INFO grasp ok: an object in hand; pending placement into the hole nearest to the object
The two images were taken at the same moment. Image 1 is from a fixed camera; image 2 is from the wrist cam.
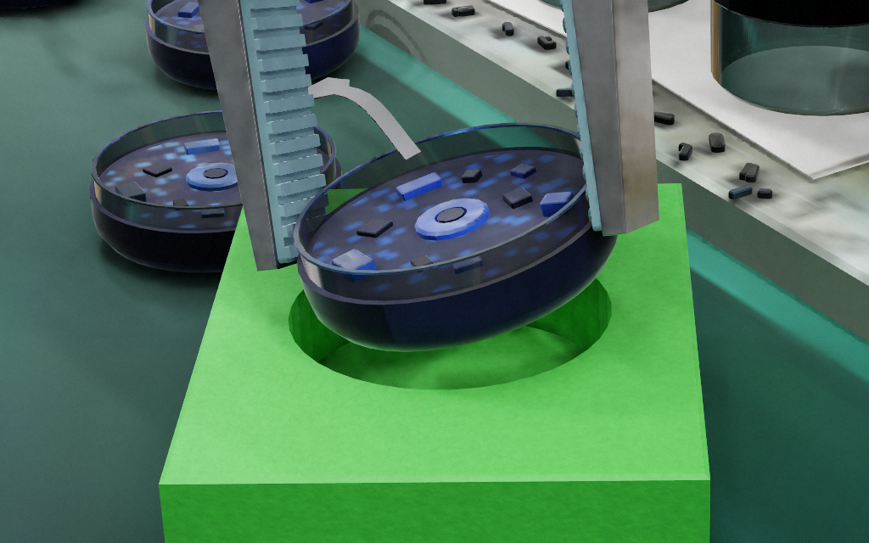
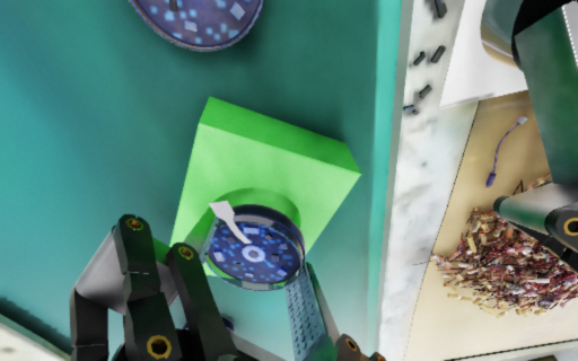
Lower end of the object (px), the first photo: (470, 281)
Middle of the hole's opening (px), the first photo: (449, 310)
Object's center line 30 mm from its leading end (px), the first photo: (432, 151)
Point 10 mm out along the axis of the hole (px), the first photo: (447, 267)
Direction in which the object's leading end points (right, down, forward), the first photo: [0.26, 0.87, 0.43]
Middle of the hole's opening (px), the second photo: (253, 225)
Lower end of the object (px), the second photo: (258, 237)
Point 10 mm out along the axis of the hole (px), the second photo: (253, 236)
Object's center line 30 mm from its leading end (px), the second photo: (247, 273)
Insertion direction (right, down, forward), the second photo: [-0.09, -0.61, 0.79]
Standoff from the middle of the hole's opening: 8 mm
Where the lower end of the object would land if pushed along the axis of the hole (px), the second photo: (258, 228)
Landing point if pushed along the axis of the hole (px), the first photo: (471, 315)
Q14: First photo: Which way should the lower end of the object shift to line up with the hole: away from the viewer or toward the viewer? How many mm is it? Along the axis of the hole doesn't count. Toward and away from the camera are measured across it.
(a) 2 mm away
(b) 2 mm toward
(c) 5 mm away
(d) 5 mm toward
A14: a
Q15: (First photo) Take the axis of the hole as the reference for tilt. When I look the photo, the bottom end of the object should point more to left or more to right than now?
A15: left
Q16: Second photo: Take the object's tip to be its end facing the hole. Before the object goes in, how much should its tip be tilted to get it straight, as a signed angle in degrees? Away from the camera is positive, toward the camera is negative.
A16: -3°
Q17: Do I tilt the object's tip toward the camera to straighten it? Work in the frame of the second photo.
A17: Yes.
